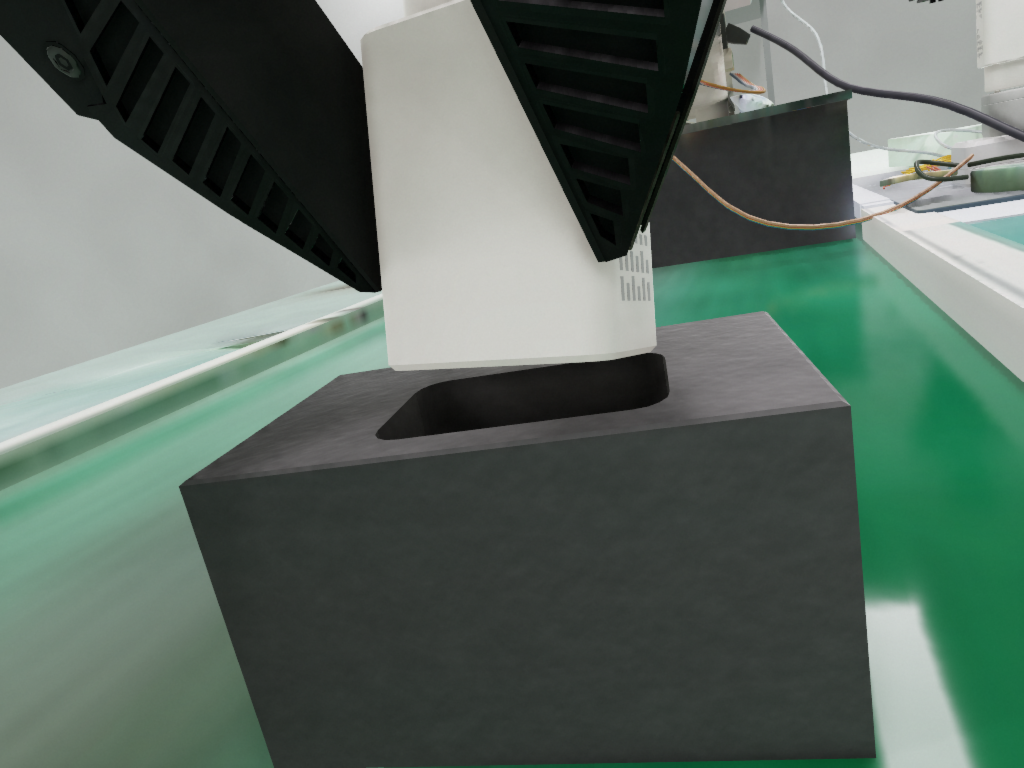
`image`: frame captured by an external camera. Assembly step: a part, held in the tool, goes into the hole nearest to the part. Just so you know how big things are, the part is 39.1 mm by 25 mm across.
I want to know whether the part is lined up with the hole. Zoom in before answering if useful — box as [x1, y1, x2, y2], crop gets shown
[230, 0, 860, 630]
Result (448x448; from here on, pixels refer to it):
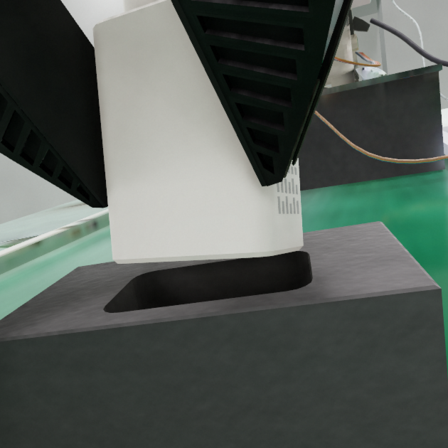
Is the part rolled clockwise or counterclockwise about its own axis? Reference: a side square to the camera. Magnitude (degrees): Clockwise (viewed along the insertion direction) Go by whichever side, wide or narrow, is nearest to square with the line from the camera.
27 deg clockwise
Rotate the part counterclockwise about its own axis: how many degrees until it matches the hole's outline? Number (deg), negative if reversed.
17
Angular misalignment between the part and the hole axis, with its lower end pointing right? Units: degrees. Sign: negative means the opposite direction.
-7
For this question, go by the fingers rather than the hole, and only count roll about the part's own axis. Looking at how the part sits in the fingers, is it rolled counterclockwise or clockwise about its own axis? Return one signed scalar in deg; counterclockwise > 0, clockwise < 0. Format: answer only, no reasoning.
6
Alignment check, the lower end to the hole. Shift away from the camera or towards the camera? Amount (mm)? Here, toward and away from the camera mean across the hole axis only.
0.0 mm
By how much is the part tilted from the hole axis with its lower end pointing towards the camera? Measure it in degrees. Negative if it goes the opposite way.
11
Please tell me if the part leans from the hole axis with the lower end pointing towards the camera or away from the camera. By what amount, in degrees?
11 deg towards
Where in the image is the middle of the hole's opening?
(211, 279)
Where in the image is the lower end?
(208, 257)
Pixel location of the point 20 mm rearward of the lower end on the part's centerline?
(201, 168)
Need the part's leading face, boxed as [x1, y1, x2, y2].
[104, 249, 308, 265]
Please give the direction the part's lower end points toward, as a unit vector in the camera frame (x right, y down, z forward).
[0.07, 0.99, 0.07]
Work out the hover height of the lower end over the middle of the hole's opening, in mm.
5.1
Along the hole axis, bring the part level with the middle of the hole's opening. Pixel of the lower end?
(212, 278)
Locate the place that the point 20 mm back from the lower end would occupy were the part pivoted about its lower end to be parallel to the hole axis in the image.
(191, 169)
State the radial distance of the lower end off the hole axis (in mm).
0.3
